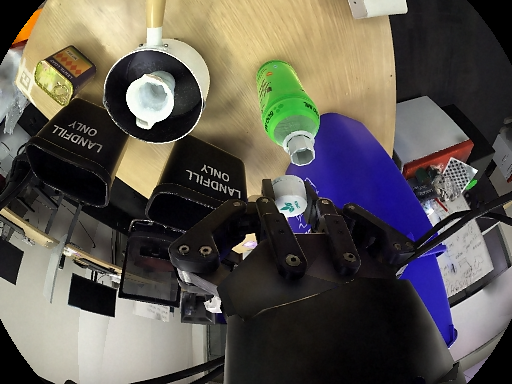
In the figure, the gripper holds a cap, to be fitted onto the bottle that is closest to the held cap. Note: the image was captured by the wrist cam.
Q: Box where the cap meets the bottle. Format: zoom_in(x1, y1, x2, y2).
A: zoom_in(230, 120, 330, 220)
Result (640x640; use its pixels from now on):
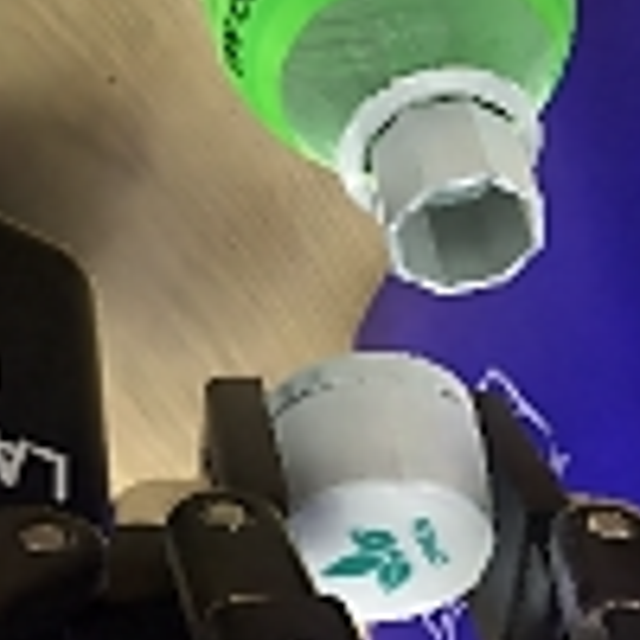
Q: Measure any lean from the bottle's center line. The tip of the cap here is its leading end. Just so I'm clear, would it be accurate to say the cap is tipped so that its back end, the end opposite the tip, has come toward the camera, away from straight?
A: Yes
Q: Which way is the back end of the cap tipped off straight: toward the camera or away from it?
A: The back end is tipped toward the camera.
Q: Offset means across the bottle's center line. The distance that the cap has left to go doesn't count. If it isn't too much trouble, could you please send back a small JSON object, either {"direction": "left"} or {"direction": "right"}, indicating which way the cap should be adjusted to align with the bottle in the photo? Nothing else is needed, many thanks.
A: {"direction": "right"}
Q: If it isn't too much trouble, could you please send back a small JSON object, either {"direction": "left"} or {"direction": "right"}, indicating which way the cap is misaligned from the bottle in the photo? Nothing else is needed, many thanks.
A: {"direction": "left"}
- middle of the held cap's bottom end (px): [362, 430]
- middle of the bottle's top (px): [467, 237]
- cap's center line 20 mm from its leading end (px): [378, 554]
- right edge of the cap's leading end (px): [473, 407]
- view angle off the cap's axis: 49°
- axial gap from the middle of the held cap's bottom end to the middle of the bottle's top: 29.5 mm
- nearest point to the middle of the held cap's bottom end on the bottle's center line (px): [511, 396]
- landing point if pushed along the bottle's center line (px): [333, 268]
